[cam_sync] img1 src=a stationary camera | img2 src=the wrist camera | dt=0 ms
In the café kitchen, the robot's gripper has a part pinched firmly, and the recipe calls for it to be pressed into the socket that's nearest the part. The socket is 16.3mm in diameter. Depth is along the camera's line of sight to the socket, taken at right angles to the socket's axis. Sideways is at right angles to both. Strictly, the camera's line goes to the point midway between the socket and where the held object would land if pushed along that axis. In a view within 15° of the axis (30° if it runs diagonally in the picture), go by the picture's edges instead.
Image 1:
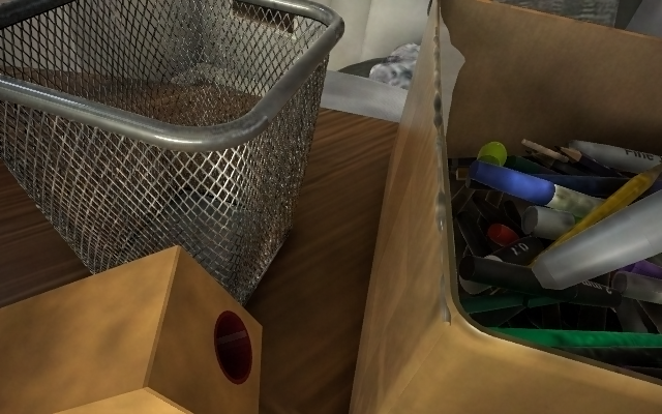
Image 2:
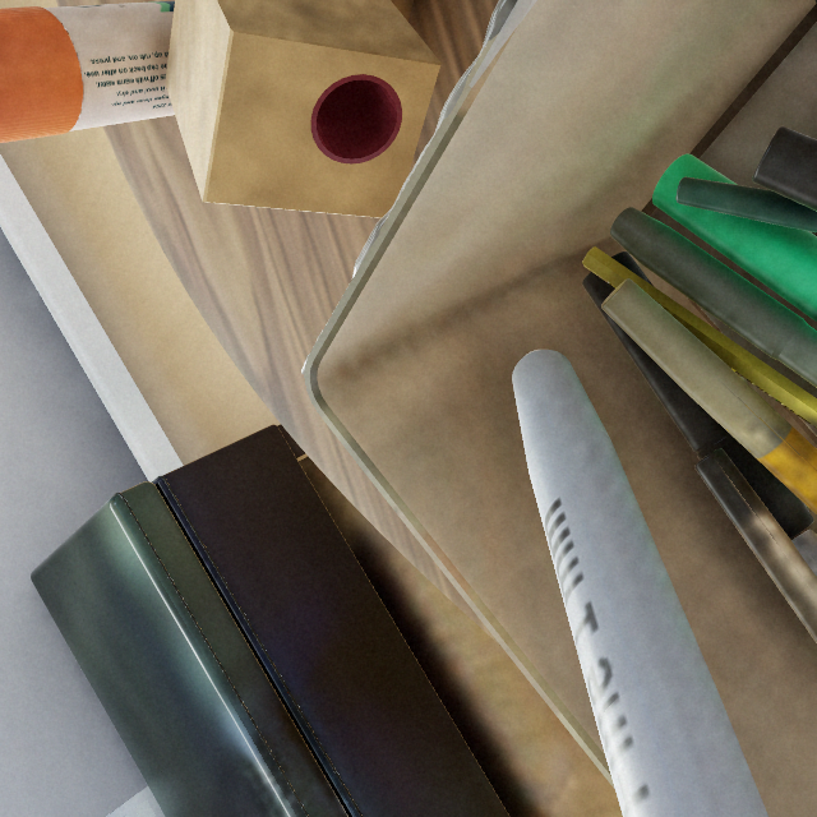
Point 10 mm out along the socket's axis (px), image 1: (269,336)
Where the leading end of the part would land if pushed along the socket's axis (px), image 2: (387,128)
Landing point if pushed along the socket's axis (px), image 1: (247,359)

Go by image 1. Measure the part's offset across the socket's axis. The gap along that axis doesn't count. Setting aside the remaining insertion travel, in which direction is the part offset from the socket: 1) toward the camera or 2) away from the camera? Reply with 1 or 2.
2
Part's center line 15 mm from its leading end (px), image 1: (602,247)
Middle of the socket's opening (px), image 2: (357,120)

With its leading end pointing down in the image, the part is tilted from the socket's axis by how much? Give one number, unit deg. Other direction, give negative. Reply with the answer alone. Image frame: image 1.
9

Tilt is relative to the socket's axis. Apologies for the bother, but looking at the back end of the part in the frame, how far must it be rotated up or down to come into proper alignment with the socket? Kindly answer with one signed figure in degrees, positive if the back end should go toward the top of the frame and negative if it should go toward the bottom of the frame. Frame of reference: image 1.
-9°

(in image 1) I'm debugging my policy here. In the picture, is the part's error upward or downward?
Downward
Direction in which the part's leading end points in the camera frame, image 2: [-0.09, -0.60, 0.80]
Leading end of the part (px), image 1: (536,278)
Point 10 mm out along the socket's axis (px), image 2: (371,144)
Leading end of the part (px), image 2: (537,363)

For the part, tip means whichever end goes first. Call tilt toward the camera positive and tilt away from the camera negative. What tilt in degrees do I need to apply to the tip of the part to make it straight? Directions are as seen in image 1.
+10°

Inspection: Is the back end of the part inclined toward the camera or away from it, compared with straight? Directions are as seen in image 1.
The back end is inclined 10° toward the camera.
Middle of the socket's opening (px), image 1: (234,346)
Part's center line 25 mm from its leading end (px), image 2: (576,475)
